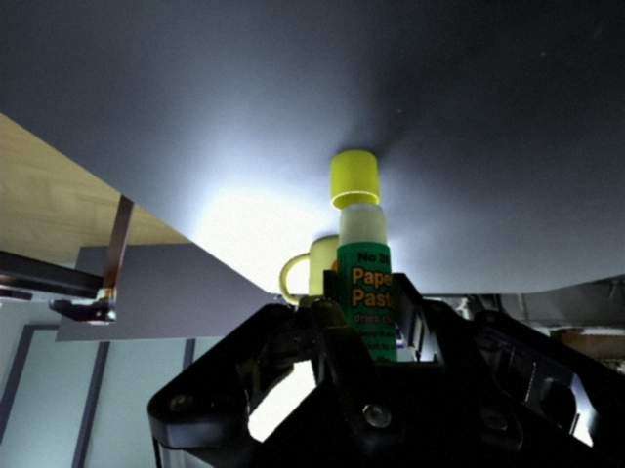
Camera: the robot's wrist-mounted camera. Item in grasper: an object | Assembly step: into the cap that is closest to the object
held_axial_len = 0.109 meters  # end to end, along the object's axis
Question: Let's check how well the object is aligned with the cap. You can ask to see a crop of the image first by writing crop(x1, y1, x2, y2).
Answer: crop(210, 130, 450, 370)
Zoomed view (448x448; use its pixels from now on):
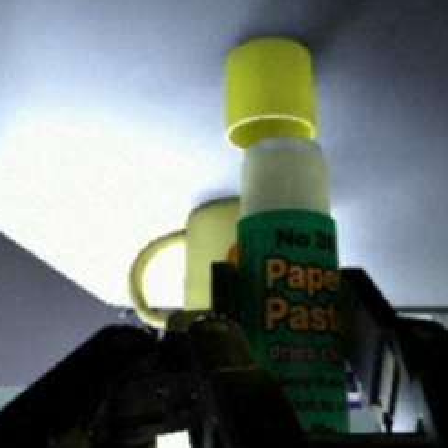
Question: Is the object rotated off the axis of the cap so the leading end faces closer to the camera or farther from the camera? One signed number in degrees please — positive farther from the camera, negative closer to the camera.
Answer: 2
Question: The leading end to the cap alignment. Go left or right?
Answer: left
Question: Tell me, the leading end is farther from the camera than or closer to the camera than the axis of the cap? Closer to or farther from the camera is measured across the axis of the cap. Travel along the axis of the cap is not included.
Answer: closer
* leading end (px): (282, 152)
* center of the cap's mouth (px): (270, 136)
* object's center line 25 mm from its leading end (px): (285, 226)
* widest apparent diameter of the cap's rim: 83 px
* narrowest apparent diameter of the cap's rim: 34 px
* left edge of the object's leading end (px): (244, 154)
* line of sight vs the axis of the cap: 65 degrees
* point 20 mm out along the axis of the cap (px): (272, 191)
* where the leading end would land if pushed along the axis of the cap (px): (281, 127)
